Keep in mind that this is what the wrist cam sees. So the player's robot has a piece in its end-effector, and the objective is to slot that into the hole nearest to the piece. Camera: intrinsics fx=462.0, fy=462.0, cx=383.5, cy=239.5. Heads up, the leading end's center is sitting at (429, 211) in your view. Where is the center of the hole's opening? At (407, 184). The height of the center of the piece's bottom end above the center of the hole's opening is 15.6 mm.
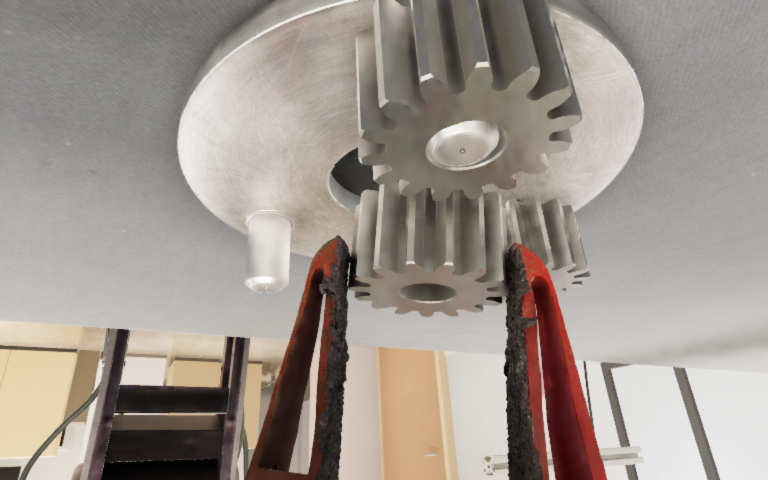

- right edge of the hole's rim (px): (487, 176)
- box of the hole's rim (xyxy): [329, 135, 487, 220]
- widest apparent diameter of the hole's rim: 158 px
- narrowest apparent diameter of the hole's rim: 84 px
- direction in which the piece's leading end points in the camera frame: [0.06, -0.90, 0.43]
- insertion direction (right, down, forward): [-0.05, -0.91, 0.42]
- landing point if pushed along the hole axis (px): (424, 166)

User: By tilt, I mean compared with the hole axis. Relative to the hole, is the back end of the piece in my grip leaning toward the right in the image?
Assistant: No

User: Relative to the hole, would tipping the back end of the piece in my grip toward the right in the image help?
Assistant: Yes

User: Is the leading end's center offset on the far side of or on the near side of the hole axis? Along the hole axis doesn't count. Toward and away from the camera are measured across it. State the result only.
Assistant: near side

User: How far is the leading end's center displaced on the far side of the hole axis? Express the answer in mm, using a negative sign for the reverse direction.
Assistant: -9

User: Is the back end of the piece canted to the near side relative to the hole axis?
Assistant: yes
